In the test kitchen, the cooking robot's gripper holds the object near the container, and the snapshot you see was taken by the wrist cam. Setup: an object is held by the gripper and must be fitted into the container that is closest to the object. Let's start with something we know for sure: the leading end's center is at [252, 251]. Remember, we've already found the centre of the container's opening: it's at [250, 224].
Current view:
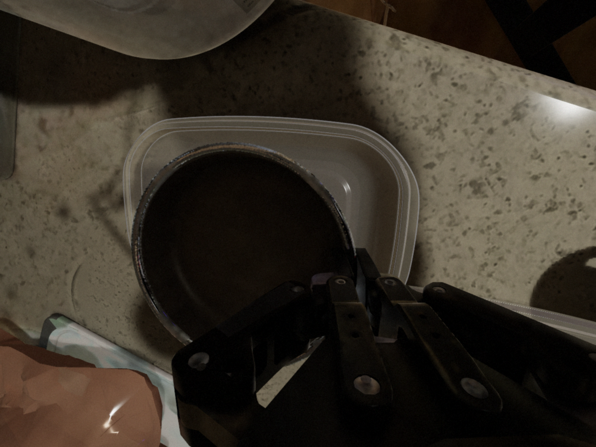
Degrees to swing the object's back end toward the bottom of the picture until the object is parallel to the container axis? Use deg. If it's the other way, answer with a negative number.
1
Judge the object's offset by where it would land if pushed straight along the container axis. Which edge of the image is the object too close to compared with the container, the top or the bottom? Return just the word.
bottom
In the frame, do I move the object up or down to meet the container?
up
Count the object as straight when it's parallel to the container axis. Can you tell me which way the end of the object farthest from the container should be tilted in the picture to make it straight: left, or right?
Left
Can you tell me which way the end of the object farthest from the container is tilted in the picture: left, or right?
Right
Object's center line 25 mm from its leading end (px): [236, 264]
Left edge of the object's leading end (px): [175, 245]
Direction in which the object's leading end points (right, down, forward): [0.21, -0.23, 0.95]
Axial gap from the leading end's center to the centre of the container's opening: 43.7 mm
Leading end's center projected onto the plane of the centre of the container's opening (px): [274, 232]
